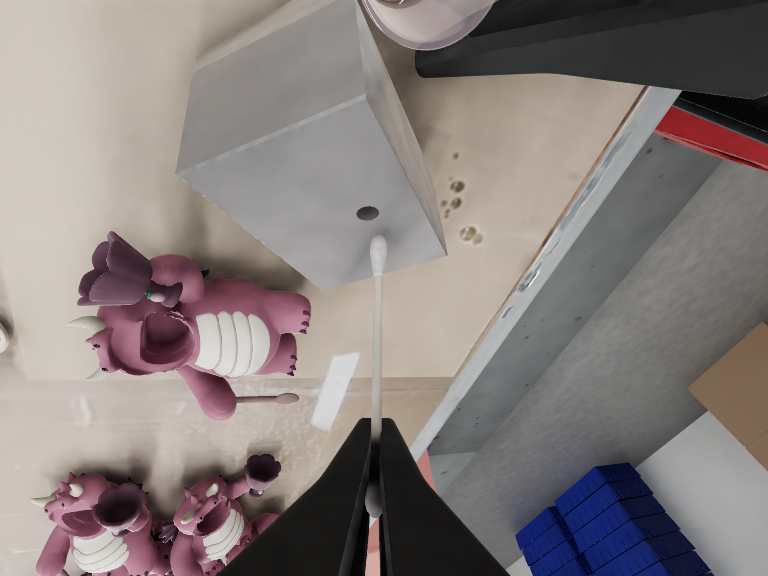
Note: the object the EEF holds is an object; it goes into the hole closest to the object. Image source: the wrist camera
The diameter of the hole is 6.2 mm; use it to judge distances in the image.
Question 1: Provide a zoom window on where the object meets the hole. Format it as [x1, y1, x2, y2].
[300, 180, 450, 330]
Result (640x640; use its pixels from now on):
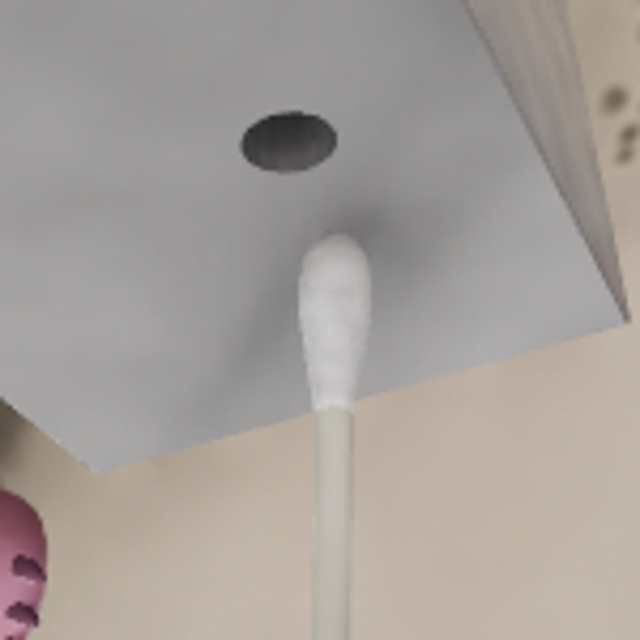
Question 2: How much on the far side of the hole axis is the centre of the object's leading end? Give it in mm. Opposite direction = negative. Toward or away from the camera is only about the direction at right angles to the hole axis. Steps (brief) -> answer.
Leading end at [336, 232], hole at [289, 143]
Gap along the axis ≈ 0.2 mm
Pushed straight in, it lands at [335, 229]
Its miss has a component of 90.4 px away from the camera
Scale that way ≈ 9.01 px/mm
Offset = 90.4 / 9.01 = 10.0 mm
Final answer: 10.0
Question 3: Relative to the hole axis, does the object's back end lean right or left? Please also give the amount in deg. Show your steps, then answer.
Leading end at [336, 232]
20 mm back along its center line: [333, 499]
If it were straight, that would be at [365, 491]
The difference has a component of 33.3 px left
At about 15.68 px/mm, that's 33.3 / 15.68 = 2.1 mm
Its back end leans asin(2.1 / 20) = 6° that way, so its leading end points right
Final answer: Left, 6 degrees
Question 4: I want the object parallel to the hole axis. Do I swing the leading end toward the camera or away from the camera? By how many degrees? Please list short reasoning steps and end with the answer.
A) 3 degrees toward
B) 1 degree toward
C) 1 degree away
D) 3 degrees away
Leading end at [336, 232]
20 mm back along its center line: [333, 499]
If it were straight, that would be at [365, 491]
The difference has a component of 6.1 px away from the camera
At about 6.93 px/mm, that's 6.1 / 6.93 = 0.9 mm
Its back end leans asin(0.9 / 20) = 3° that way, so its leading end points toward the camera
Final answer: D
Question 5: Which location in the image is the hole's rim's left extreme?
[240, 148]
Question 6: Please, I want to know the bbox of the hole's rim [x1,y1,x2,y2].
[240, 111, 337, 173]
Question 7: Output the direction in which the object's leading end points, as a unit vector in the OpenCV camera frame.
[0.00, -0.91, 0.42]
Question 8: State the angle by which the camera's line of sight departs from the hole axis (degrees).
52 degrees
